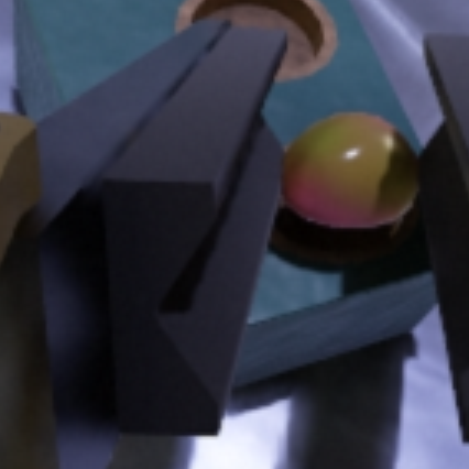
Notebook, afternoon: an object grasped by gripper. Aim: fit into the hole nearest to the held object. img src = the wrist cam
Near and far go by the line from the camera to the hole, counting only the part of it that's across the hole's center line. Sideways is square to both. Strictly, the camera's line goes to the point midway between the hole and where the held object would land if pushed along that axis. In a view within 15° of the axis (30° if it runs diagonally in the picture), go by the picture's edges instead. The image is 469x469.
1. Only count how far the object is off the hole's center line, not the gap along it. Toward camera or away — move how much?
3 mm away from the camera.
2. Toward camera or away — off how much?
3 mm toward the camera.
